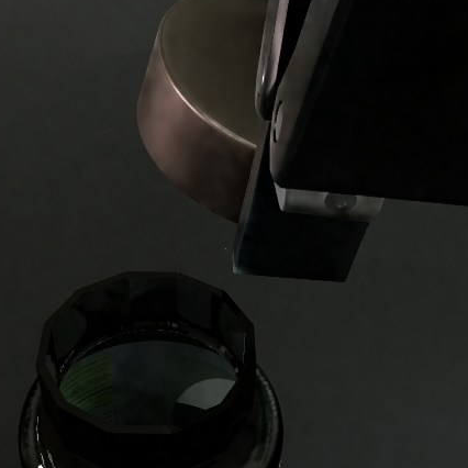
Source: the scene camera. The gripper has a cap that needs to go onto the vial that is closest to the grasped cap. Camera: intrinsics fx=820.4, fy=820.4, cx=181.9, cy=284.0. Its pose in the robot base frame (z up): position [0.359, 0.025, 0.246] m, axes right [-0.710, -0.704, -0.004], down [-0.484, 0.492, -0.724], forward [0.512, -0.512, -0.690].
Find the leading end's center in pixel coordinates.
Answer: (262, 138)

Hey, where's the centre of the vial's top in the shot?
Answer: (147, 344)

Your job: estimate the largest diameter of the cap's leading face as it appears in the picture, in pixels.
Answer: 261 px

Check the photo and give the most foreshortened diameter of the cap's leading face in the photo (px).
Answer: 160 px

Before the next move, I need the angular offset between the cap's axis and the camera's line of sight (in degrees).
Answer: 53°

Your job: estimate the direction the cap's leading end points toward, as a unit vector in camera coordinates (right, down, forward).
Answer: [-0.27, 0.61, 0.75]

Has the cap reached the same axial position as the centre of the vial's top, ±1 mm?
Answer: No

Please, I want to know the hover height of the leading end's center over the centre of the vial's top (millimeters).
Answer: 36.0 mm

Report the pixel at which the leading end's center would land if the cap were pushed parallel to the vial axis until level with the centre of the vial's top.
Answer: (253, 266)

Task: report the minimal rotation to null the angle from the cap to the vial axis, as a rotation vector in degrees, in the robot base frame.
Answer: [-6, 16, 0]

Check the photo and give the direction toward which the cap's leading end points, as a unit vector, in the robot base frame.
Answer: [0.28, 0.11, -0.95]

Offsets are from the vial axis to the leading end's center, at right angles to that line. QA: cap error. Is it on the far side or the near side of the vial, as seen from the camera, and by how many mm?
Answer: Far side, 25.8 mm

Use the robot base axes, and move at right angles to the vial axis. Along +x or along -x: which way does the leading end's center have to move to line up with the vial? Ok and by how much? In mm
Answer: -x, 0.2 mm

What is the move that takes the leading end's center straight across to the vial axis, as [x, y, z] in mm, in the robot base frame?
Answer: [-0.2, 35.2, 0.0]

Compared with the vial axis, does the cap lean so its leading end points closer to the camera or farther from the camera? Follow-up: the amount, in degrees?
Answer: Farther, 7°

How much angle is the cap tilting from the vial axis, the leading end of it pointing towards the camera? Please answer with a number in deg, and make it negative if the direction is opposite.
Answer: -7

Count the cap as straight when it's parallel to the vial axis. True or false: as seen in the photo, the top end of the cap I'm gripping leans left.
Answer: False

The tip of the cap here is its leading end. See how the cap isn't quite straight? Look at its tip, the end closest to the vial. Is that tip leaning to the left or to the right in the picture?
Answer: Left
